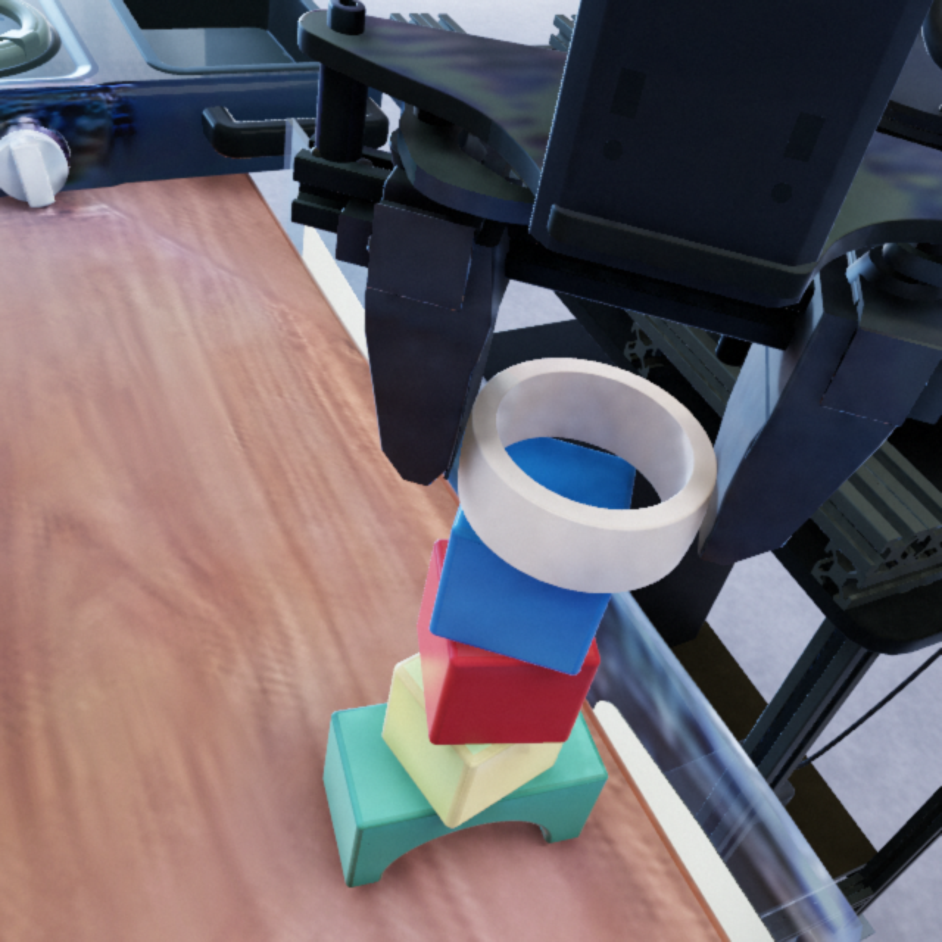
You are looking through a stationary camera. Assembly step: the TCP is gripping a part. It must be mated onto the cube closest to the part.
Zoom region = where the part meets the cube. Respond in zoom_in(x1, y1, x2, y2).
zoom_in(340, 330, 760, 750)
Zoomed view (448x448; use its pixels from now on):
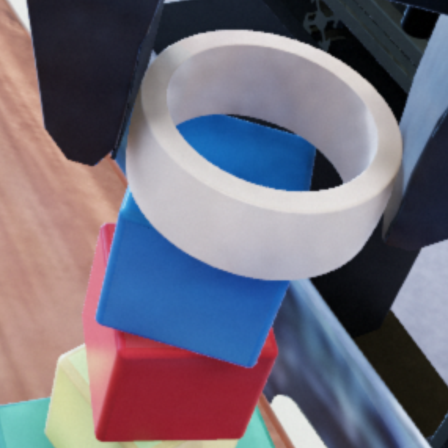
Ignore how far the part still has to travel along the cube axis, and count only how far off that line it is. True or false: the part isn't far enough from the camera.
True
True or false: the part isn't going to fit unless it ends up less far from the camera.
False
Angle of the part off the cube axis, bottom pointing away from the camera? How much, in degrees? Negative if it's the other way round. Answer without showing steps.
-0.8
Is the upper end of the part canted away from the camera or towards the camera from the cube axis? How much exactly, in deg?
Away, 0.8 degrees
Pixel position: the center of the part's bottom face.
x=249, y=182
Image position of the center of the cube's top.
x=224, y=172
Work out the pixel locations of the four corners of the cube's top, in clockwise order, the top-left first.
x=158, y=92, x=319, y=137, x=300, y=264, x=117, y=212
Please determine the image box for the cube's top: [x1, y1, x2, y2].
[117, 92, 319, 264]
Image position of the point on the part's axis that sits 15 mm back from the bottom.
x=272, y=111
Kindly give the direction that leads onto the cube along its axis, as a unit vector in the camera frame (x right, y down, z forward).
[-0.17, 0.72, 0.67]
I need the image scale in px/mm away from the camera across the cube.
4.1
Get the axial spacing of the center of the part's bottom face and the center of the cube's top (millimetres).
2.7 mm
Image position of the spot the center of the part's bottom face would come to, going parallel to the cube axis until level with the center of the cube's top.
x=245, y=194
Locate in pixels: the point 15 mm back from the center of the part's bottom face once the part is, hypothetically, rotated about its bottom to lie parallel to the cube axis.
x=273, y=113
